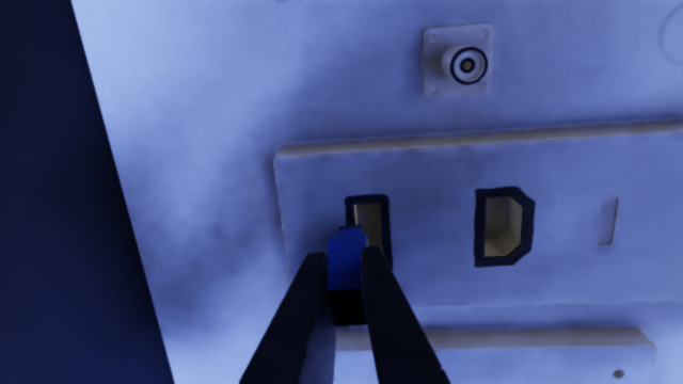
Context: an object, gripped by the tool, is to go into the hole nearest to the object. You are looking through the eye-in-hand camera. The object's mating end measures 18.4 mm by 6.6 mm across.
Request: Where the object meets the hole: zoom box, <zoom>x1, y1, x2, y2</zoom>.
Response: <zoom>280, 160, 470, 350</zoom>
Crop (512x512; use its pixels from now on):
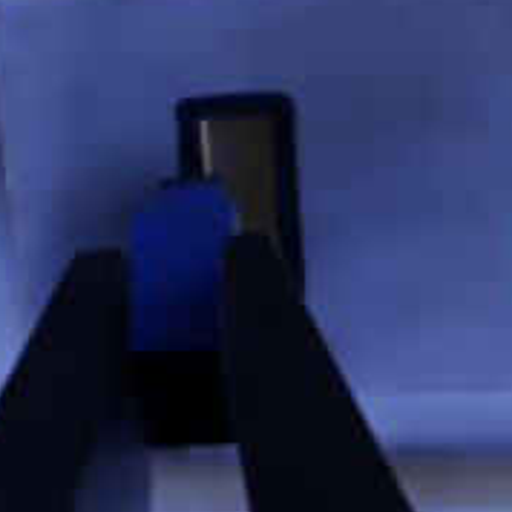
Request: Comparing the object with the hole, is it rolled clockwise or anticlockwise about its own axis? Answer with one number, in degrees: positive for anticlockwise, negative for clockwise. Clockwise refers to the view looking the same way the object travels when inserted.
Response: +3
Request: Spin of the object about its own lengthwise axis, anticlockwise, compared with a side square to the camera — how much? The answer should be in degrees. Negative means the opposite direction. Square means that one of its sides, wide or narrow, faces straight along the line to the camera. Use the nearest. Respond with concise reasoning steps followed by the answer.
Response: Across its leading end, its midline runs from (172, 258) to (234, 253)
Square to the camera, that would run from (171, 252) to (234, 259)
So it's rolled about 12° anticlockwise
=> +12
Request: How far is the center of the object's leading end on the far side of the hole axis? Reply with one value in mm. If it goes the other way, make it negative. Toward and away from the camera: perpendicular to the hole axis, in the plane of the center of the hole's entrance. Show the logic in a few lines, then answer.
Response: Leading end at (203, 256), hole at (240, 202)
Gap along the axis ≈ 3.2 mm
Pushed straight in, it lands at (204, 241)
Its miss has a component of 41.2 px further from the camera
Scale that way ≈ 8.44 px/mm
Offset = 41.2 / 8.44 = 4.9 mm
=> +4.9
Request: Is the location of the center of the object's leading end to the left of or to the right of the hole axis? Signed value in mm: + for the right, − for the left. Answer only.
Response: -3.6
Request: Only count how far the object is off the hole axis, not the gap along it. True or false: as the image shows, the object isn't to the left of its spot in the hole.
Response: False
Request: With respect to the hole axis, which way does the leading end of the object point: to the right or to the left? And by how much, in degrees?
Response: 0°
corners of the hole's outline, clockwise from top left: (198, 119), (271, 115), (281, 282), (211, 285)
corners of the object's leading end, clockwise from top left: (159, 178), (223, 172), (245, 330), (183, 335)
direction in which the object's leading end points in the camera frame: [0.07, -0.33, 0.94]
